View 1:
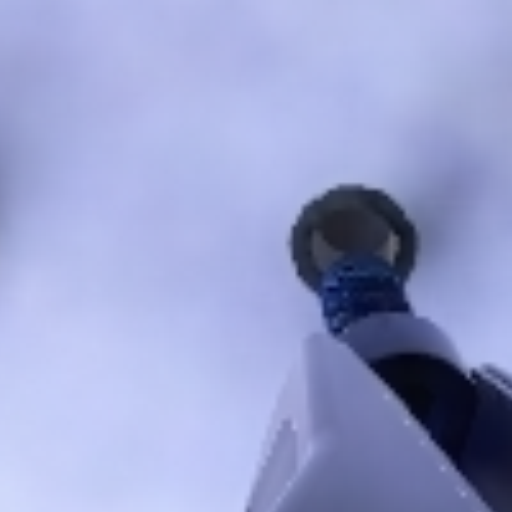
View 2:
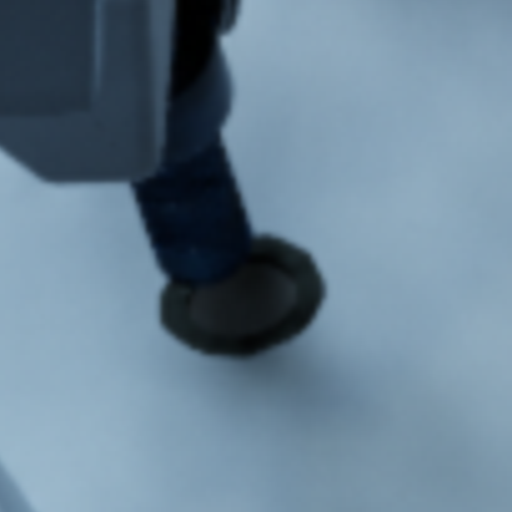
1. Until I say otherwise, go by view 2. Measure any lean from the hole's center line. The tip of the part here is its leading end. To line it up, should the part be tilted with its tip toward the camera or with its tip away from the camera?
Tilt it 7.7° with its tip toward the camera.
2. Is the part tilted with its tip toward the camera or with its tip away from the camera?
It's tilted 7.7° with its tip away from the camera.
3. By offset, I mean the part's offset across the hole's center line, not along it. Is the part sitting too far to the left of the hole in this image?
Yes
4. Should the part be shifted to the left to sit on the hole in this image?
No
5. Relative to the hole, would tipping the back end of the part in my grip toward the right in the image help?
Yes
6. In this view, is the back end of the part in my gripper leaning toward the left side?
Yes
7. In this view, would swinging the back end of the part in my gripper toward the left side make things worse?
Yes
